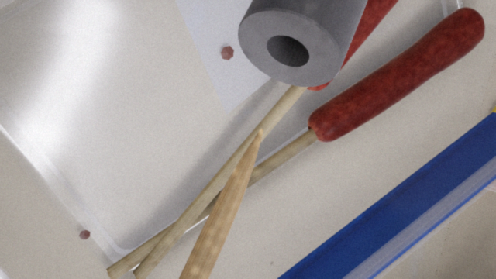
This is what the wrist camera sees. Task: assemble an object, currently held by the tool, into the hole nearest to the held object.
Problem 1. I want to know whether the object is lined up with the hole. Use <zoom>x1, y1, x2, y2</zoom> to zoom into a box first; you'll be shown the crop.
<zoom>160, 0, 420, 260</zoom>
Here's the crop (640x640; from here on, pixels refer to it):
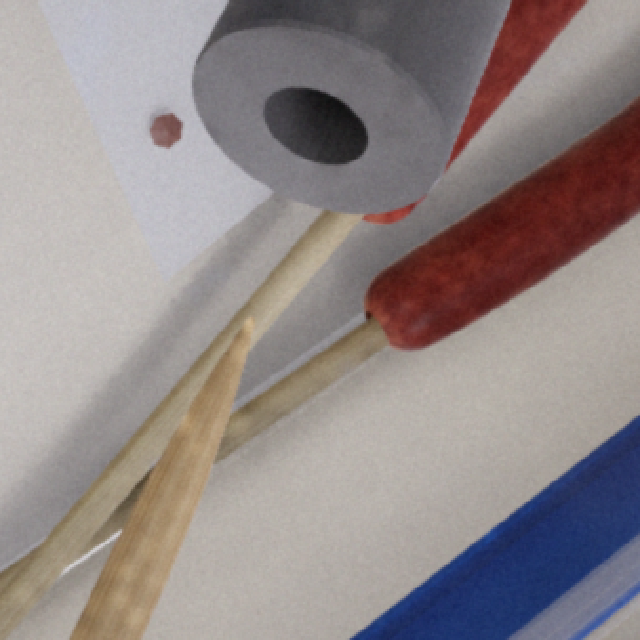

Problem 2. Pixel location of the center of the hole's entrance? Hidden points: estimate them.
(315, 127)

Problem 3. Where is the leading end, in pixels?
(254, 313)

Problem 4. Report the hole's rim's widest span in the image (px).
111 px

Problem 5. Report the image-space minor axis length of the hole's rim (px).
68 px

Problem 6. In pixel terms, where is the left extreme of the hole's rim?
(264, 103)

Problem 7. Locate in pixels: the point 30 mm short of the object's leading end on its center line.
(112, 622)

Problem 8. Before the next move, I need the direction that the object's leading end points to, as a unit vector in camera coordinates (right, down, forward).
[0.38, -0.80, 0.46]

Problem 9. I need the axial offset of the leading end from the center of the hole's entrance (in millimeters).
17.6 mm

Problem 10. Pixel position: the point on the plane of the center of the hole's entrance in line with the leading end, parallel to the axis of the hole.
(323, 164)

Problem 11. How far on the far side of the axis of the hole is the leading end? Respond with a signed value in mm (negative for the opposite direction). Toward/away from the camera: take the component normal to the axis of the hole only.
4.6

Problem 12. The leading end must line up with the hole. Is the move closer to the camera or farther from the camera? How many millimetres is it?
Closer, 4.6 mm

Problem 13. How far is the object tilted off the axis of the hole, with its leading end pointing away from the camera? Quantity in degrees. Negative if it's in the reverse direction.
0

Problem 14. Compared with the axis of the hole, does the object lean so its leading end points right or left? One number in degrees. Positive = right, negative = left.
0
